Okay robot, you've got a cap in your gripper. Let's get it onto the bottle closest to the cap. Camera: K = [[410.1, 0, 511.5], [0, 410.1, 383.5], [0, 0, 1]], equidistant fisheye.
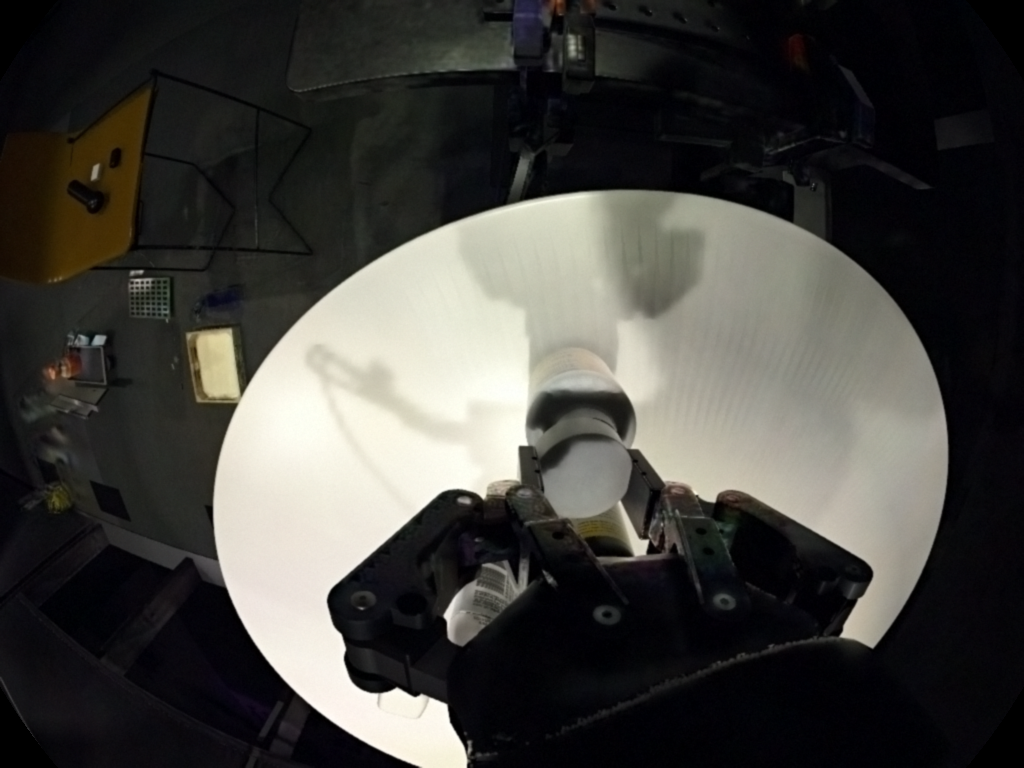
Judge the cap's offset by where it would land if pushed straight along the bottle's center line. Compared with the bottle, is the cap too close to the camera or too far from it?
Too close

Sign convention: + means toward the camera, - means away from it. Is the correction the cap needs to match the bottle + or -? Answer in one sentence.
The correction is -.

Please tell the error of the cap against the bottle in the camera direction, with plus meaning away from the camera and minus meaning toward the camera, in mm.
-2 mm

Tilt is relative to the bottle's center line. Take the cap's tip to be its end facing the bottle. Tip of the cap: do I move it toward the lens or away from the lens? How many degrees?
Away from the lens, 4.1°

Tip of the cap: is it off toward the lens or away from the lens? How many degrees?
Toward the lens, 4.1°

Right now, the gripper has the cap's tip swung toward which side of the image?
Left

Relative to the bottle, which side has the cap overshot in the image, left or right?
Left
